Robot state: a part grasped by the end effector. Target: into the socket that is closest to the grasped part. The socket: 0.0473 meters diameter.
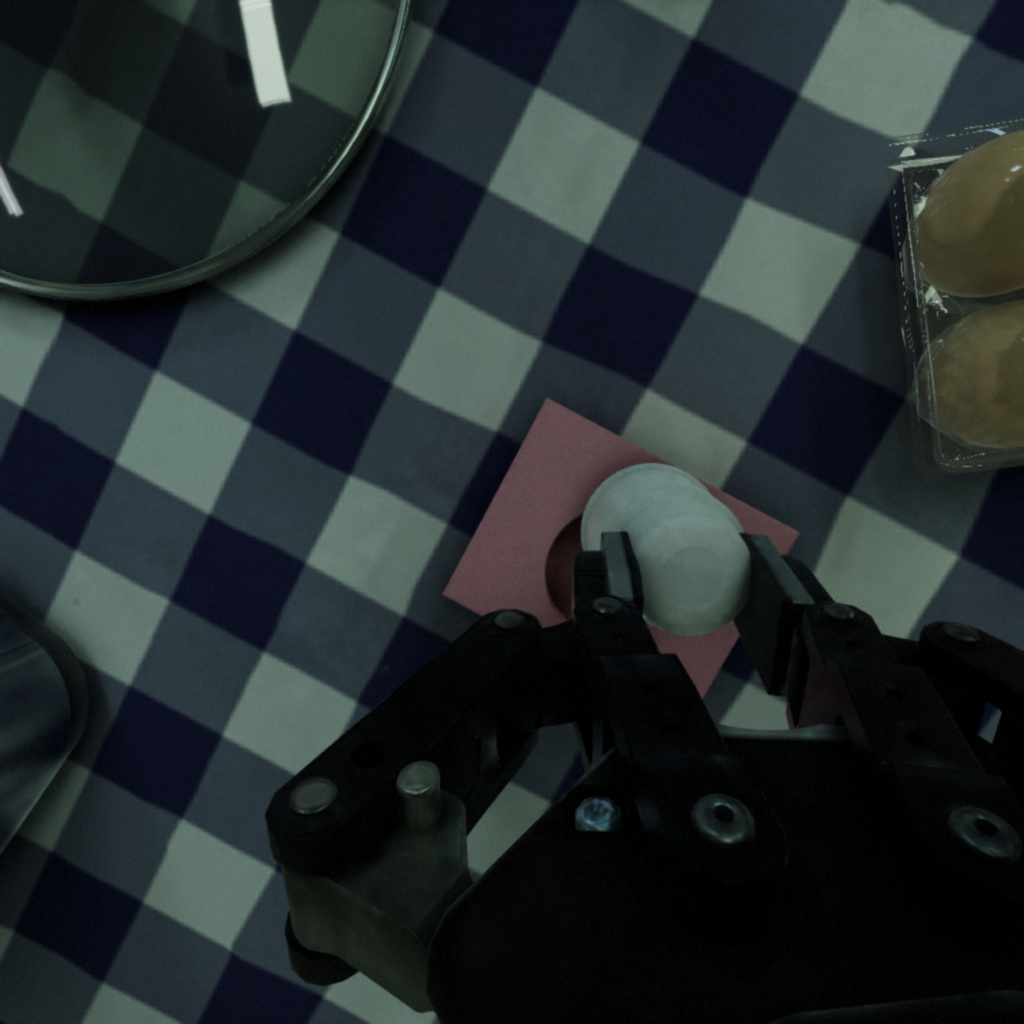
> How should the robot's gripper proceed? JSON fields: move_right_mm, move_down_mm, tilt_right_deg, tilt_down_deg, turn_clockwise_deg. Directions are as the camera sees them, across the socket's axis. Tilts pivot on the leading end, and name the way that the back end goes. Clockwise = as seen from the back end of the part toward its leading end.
{"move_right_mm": -11.0, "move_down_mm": 15.3, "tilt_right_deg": 0, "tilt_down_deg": -2, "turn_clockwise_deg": 0}
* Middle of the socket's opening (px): [614, 575]
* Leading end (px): [649, 531]
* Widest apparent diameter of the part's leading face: 139 px
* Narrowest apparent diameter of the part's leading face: 135 px
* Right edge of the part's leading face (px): [719, 532]
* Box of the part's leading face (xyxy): [581, 463, 719, 598]
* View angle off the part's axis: 11.5 degrees
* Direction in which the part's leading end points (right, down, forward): [0.07, -0.12, 0.99]
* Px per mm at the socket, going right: 3.0

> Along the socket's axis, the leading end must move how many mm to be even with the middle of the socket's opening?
Unclear from nearly end-on: probably 0 to 22 mm. A look from the side would help.
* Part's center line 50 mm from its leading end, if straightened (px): [677, 553]
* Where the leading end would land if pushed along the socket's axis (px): [648, 530]
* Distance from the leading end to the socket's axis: 18.8 mm
